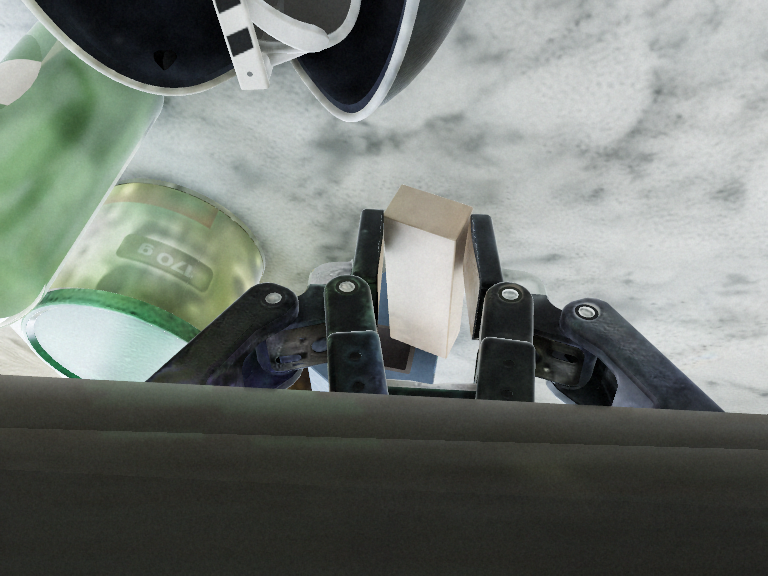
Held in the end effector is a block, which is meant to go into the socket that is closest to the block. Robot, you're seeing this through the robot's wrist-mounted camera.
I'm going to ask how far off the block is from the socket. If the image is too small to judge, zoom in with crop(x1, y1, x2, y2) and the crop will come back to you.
crop(300, 150, 570, 420)
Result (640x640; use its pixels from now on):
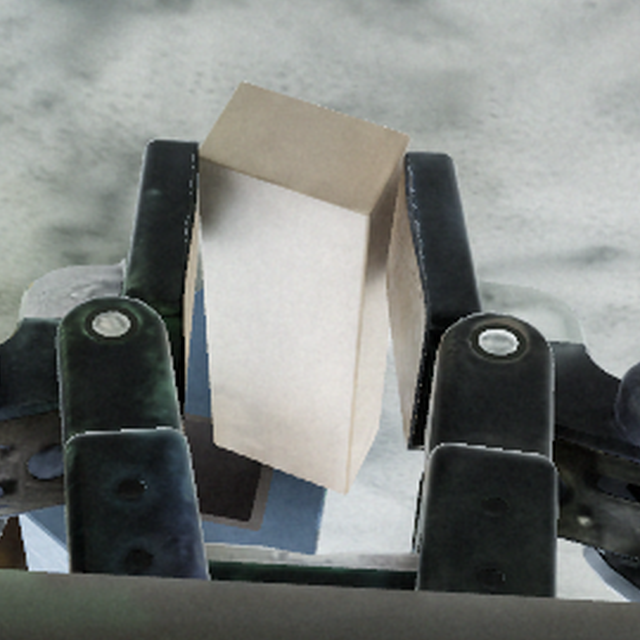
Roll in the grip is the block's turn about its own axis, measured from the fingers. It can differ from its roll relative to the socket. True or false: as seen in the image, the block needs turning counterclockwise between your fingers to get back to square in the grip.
True
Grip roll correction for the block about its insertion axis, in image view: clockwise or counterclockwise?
counterclockwise
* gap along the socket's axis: 10.6 mm
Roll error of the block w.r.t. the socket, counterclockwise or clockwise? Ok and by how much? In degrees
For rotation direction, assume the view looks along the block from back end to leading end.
clockwise, 13.4°
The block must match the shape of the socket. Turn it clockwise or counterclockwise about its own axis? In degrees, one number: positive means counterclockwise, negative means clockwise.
13.4
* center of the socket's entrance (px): (181, 463)
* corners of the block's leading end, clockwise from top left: (248, 378), (379, 428), (346, 497), (212, 444)
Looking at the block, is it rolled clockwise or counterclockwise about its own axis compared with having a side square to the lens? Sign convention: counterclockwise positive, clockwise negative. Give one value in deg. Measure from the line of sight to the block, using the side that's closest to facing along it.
-22.3
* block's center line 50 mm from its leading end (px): (300, 261)
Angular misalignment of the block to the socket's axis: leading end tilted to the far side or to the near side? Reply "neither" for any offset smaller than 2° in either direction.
neither
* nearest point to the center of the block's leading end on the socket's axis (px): (182, 432)
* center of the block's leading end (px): (296, 436)
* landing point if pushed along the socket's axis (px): (292, 467)
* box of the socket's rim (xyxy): [92, 406, 268, 522]
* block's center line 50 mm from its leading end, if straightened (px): (319, 257)
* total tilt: 3.2°
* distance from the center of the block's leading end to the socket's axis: 19.4 mm
